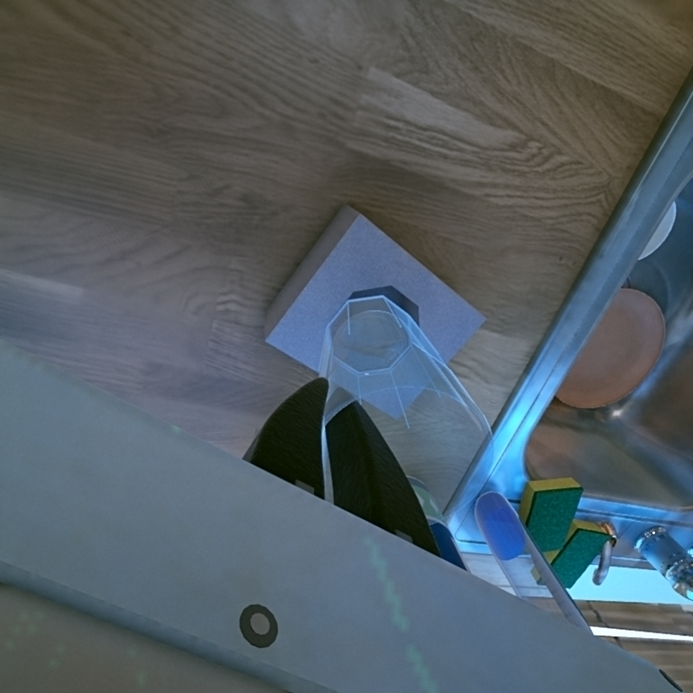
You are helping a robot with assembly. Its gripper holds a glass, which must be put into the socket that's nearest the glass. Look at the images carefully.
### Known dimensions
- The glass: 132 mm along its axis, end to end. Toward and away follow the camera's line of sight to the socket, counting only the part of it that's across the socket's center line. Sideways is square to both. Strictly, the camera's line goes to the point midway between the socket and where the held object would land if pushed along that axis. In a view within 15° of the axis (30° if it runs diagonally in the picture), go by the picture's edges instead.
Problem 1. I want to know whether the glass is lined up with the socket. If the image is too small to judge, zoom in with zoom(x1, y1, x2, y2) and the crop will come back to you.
zoom(310, 240, 570, 500)
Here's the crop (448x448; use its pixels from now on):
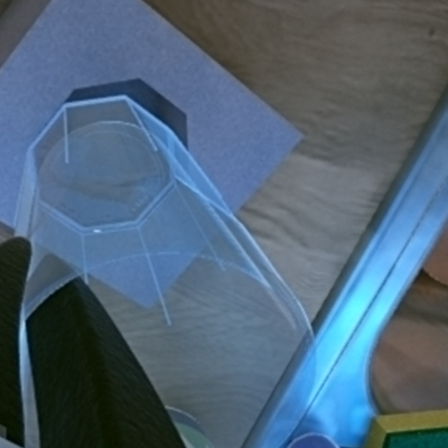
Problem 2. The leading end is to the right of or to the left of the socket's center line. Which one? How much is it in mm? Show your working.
Leading end at (102, 164), socket at (113, 157)
Gap along the axis ≈ 4.1 mm
Pushed straight in, it lands at (99, 160)
Its miss has a component of 13.6 px left
Scale that way ≈ 2.43 px/mm
Offset = 13.6 / 2.43 = 5.6 mm
Answer: 5.6 mm left
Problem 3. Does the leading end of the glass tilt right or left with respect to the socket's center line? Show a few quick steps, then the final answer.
Leading end at (102, 164)
50 mm back along its center line: (116, 224)
If it were straight, that would be at (136, 222)
The difference has a component of 17.3 px left
At about 2.9 px/mm, that's 17.3 / 2.9 = 6.0 mm
Its back end leans asin(6.0 / 50) = 7° that way, so its leading end points right
Answer: right
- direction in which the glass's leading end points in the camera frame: [-0.05, -0.43, 0.90]
